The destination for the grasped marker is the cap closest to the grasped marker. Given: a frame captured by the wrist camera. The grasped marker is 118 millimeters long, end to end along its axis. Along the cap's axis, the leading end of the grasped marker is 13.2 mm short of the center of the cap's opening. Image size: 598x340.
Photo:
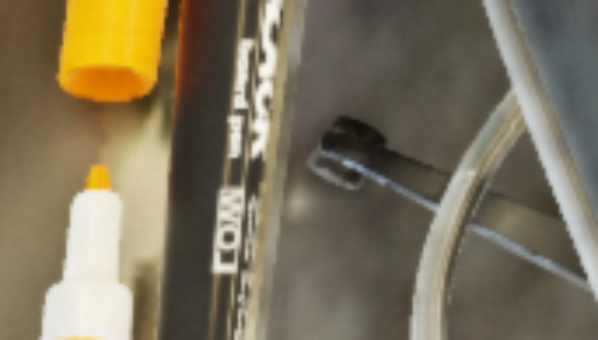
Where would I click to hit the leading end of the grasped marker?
[99, 167]
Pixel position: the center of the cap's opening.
[105, 83]
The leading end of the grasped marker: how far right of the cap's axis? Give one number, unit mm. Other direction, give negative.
1.0
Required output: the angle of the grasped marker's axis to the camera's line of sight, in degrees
62°
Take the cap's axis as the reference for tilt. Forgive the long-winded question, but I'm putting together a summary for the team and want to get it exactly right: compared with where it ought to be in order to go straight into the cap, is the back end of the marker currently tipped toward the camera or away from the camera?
Toward
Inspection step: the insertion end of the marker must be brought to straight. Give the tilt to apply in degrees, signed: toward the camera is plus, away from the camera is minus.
13°
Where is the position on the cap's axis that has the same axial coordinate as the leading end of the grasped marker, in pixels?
[95, 159]
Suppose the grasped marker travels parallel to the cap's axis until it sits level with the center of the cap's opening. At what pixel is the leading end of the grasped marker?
[110, 93]
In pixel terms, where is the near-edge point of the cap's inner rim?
[107, 67]
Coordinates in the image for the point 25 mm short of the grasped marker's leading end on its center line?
[89, 294]
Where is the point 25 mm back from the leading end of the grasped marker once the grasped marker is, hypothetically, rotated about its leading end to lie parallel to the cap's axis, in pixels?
[81, 301]
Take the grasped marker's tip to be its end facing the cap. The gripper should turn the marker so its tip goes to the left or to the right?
So the tip goes to the right.
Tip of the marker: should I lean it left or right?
Right.
